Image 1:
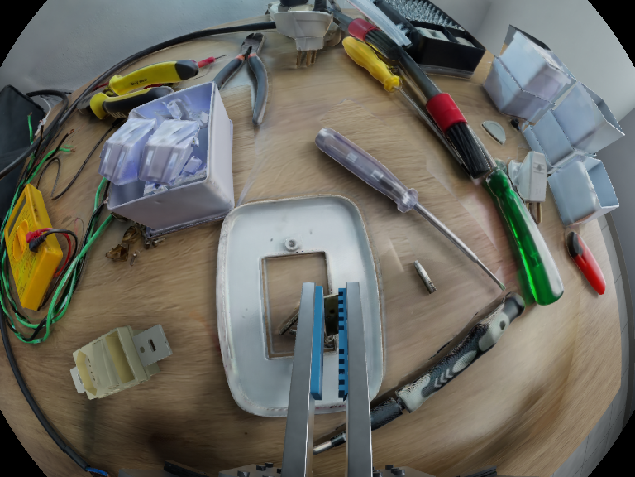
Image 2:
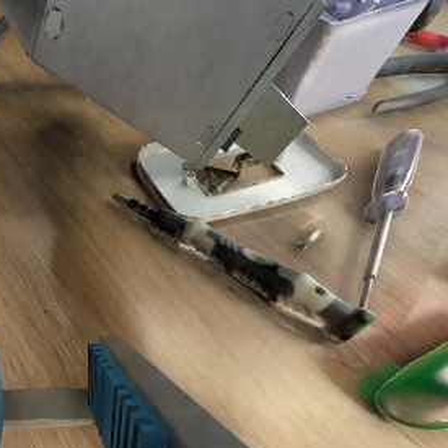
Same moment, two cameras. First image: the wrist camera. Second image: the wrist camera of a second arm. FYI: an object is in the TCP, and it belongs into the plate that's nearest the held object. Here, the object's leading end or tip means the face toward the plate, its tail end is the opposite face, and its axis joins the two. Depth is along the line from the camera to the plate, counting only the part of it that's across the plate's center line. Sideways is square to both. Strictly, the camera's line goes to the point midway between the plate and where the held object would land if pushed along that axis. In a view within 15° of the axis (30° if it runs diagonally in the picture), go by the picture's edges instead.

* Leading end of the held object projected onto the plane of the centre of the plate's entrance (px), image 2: (241, 178)
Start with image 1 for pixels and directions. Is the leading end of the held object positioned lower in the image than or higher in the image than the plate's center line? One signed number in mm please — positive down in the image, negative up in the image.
5.1
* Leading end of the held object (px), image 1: (331, 313)
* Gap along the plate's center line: 9.1 mm
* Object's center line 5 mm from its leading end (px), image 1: (332, 315)
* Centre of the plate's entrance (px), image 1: (297, 304)
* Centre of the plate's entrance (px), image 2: (236, 161)
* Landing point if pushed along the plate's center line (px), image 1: (330, 313)
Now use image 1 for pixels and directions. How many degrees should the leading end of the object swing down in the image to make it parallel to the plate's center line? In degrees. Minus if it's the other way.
9
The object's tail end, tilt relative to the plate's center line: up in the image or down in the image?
Down
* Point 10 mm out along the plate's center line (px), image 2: (246, 144)
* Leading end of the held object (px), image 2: (250, 163)
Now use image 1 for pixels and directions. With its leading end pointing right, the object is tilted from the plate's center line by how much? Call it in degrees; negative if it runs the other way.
1
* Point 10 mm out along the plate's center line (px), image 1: (296, 303)
